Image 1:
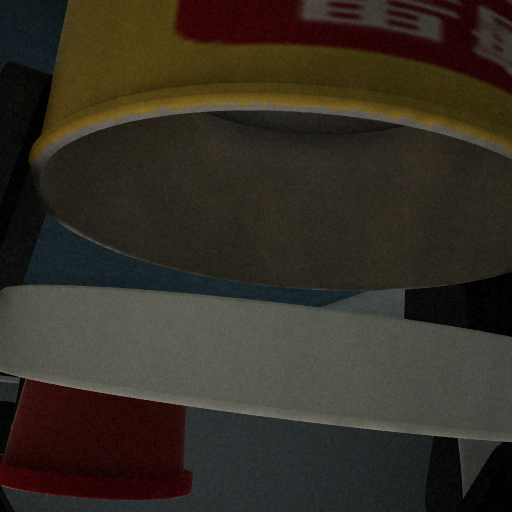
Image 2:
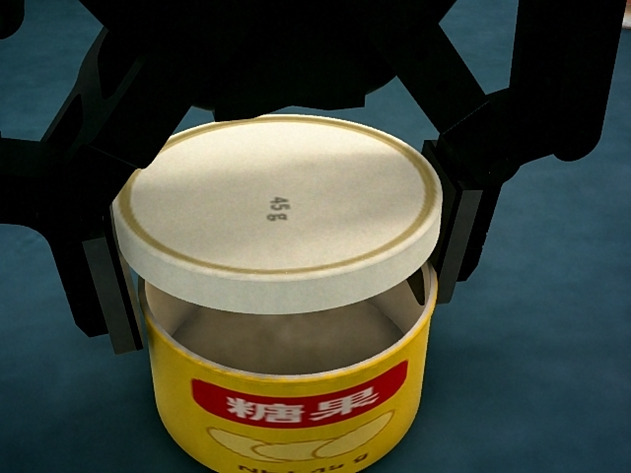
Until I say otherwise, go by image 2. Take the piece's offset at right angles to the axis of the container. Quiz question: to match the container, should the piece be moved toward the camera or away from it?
Toward it
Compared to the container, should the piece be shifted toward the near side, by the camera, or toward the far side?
Toward the near side, 4.3 mm.
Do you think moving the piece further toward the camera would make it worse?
No
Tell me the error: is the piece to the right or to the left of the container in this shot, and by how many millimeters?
To the left, 2.1 millimeters
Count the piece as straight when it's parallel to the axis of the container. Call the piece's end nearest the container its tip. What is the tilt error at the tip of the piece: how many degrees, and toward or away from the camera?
4.8° toward the camera
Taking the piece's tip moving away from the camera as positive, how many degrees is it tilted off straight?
-4.8°
